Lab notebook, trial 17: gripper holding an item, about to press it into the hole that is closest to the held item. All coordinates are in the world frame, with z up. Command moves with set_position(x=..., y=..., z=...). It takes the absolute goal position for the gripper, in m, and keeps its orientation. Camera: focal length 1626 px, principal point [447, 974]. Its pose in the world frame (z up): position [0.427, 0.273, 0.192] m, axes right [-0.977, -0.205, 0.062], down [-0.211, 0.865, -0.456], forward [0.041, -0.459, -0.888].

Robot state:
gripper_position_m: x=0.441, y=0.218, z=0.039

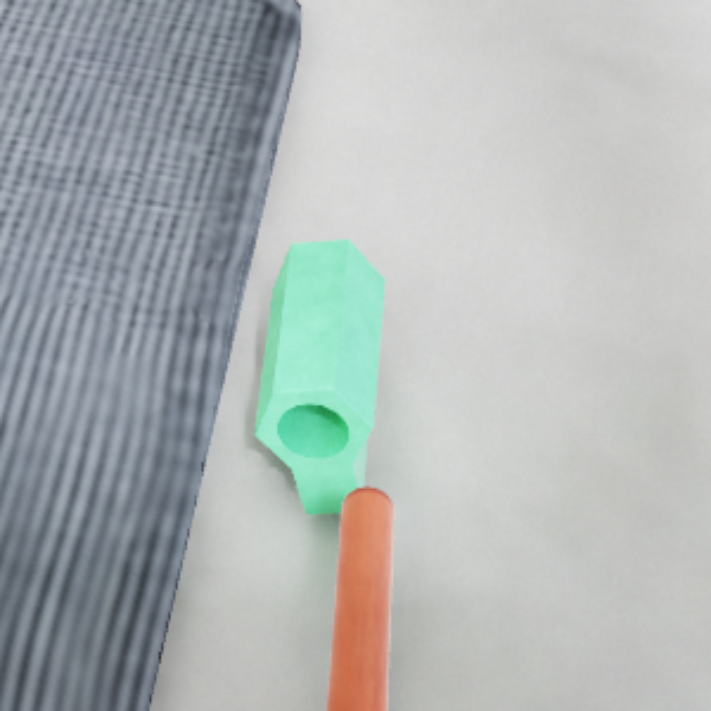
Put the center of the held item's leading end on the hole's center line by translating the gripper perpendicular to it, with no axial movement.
set_position(x=0.451, y=0.220, z=0.031)
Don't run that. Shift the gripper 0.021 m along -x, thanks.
set_position(x=0.420, y=0.218, z=0.039)
